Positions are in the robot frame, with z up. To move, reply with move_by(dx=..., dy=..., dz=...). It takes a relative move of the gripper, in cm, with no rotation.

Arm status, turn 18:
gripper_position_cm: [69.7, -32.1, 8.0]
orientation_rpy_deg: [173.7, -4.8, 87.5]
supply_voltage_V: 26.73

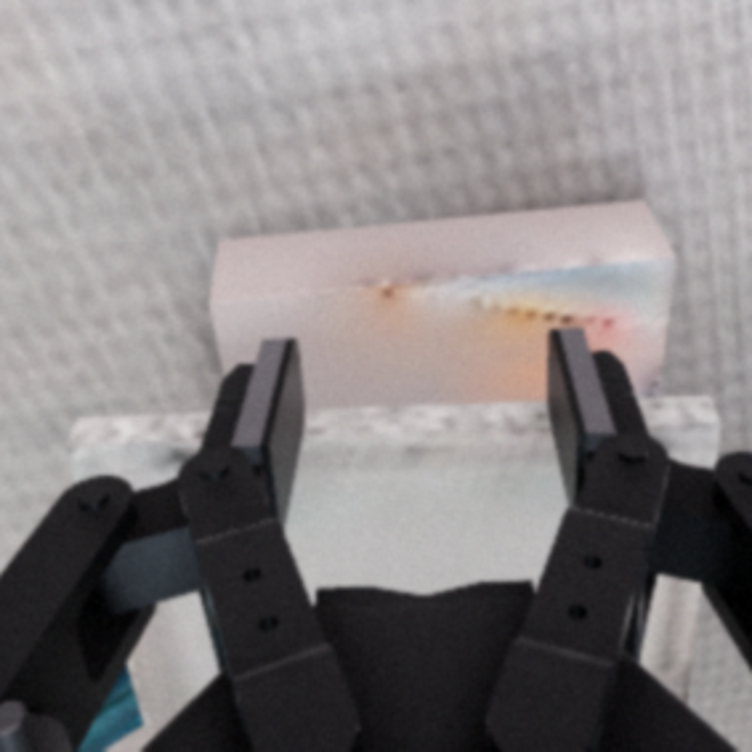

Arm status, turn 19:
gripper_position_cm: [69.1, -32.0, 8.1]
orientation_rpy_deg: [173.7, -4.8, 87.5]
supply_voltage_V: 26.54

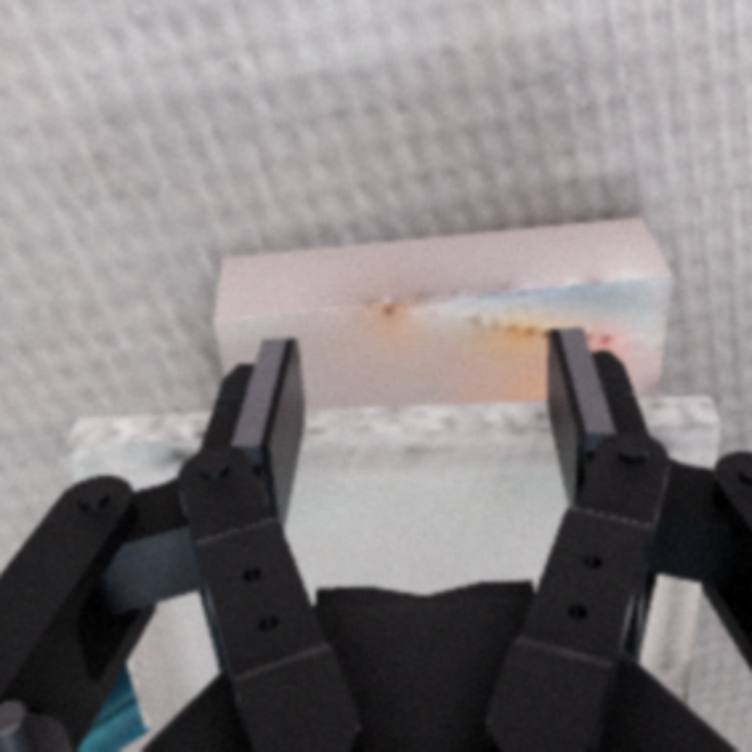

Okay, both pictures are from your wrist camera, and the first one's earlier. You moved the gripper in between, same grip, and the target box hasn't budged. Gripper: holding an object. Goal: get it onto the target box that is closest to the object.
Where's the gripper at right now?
[69.1, -32.0, 8.1]
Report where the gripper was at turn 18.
[69.7, -32.1, 8.0]
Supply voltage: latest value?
26.54 V
